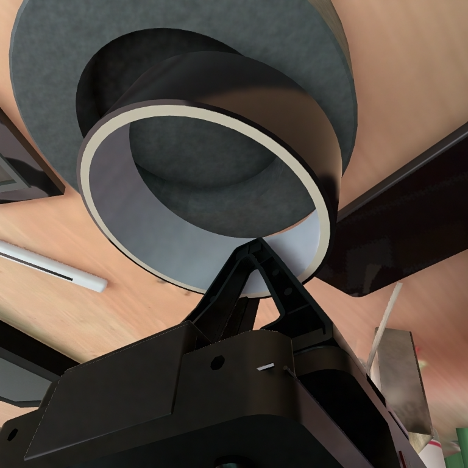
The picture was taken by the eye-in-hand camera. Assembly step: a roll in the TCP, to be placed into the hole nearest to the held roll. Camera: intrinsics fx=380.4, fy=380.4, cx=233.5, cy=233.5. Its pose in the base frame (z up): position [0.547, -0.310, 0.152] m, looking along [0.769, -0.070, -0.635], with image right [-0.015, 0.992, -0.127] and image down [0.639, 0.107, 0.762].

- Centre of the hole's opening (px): (182,140)
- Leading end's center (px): (224,167)
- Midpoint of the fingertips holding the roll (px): (255,258)
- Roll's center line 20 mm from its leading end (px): (209,203)
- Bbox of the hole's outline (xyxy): [75, 28, 289, 213]
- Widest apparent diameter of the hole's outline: 222 px
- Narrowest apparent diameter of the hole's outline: 174 px
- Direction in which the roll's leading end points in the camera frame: [0.25, -0.71, 0.65]
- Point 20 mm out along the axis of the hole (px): (171,172)
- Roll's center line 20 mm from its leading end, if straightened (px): (216,205)
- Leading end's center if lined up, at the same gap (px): (174,163)
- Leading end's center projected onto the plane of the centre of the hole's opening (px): (229,144)
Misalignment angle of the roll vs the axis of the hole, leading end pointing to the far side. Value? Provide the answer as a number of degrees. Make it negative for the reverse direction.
1
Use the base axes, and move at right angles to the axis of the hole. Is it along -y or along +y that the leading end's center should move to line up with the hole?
-y
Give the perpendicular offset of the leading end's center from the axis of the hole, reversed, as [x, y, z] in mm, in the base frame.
[-0.1, -19.1, 0.0]
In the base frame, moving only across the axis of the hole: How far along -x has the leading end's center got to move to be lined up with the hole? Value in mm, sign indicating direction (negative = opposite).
0.1
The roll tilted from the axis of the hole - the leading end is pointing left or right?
Right
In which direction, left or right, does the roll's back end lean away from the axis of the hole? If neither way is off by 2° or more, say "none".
Left
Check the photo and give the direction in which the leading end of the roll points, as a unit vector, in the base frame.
[0.04, 0.13, -0.99]
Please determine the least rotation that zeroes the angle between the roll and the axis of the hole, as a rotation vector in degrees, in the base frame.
[-7, 3, 0]
